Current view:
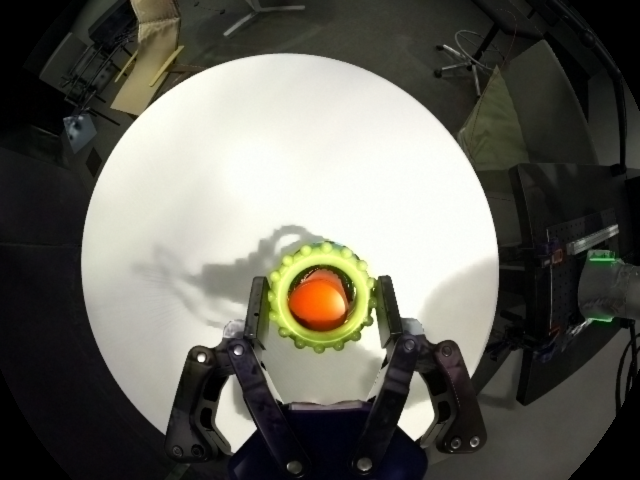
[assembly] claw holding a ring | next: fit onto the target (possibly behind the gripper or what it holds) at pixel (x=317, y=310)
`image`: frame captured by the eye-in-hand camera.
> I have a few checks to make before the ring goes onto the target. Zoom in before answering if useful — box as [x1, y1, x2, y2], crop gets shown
[240, 220, 380, 360]
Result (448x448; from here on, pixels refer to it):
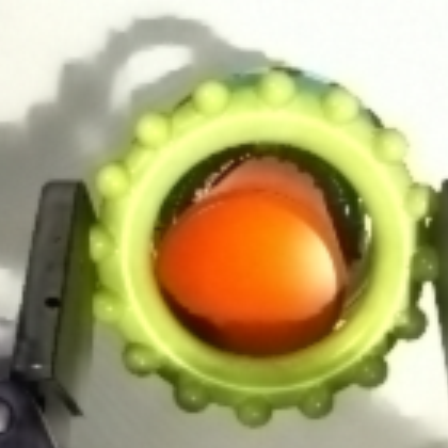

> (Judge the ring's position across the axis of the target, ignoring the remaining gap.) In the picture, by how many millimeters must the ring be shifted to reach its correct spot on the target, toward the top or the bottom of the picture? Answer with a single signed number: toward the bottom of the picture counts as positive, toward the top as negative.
+9.5 mm

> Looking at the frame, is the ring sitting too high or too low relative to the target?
Too high

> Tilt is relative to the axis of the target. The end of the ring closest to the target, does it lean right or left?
It leans left.

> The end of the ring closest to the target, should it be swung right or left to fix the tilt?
It should be swung right.

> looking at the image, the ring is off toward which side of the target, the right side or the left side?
the right side

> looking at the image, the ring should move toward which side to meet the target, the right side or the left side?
the left side
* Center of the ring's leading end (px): (261, 246)
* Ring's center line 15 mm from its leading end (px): (265, 261)
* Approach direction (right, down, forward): [0.06, 0.05, 1.00]
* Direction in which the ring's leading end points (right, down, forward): [-0.03, 0.06, 1.00]

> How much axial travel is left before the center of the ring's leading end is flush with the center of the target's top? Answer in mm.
Unclear from nearly end-on: roughly 0 to 16 mm. A look from the side would settle it.
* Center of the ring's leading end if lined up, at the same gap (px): (246, 293)
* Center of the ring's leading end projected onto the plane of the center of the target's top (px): (262, 243)
